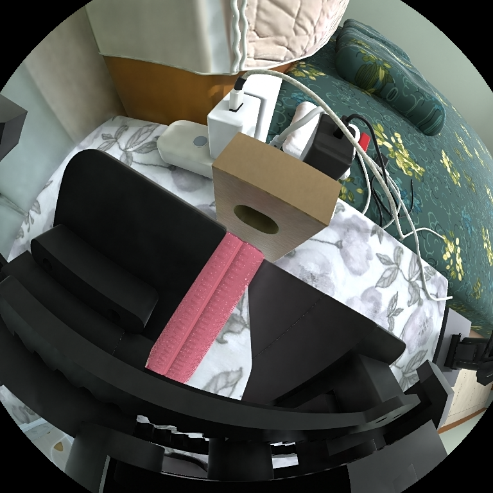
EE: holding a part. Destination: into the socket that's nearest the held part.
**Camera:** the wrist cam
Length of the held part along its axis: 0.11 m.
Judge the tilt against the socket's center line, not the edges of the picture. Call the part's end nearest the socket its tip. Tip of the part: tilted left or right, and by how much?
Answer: Right by 2.3°
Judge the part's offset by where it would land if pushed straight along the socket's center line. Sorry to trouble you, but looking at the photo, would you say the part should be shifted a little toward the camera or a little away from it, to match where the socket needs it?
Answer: away
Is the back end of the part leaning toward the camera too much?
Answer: No
